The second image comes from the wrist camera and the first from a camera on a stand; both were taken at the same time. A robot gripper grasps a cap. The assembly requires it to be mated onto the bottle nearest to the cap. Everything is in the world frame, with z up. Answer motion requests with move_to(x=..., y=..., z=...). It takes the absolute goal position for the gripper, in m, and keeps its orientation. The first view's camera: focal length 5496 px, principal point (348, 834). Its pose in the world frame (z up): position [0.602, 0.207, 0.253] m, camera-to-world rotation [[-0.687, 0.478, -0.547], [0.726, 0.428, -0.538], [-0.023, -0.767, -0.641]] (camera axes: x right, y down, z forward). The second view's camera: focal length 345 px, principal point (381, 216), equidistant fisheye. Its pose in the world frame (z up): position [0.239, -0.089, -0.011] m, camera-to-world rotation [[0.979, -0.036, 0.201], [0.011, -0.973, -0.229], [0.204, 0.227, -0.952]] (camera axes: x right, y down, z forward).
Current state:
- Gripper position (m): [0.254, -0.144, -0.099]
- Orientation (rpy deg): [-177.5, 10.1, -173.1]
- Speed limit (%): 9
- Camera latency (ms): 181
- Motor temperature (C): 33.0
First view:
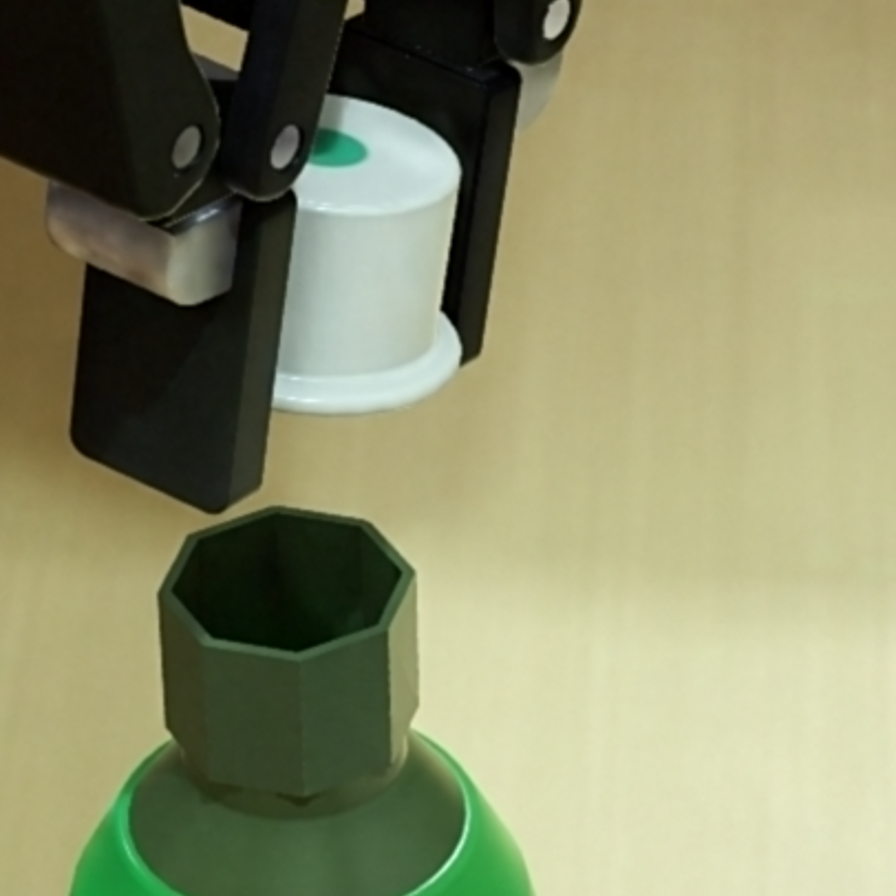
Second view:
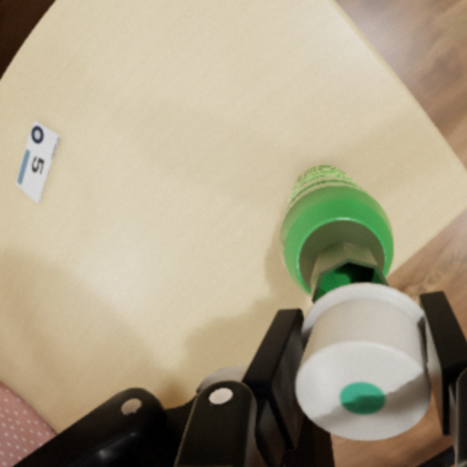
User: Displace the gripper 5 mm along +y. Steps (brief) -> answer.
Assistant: Now at [0.254, -0.144, -0.099]
Move by [0.000, 0.005, 0.000]
x: 0.254 + 0.000 = 0.254
y: -0.144 + 0.005 = -0.139
z: -0.099 + 0.000 = -0.099
Answer: move_to(x=0.254, y=-0.139, z=-0.099)
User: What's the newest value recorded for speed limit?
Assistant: 9%
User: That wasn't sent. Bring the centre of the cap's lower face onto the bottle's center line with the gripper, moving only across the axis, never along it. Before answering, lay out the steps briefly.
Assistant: Now at [0.254, -0.144, -0.099]
Move by [0.000, -0.002, 0.000]
x: 0.254 + 0.000 = 0.254
y: -0.144 - 0.002 = -0.146
z: -0.099 + 0.000 = -0.099
Answer: move_to(x=0.254, y=-0.146, z=-0.099)
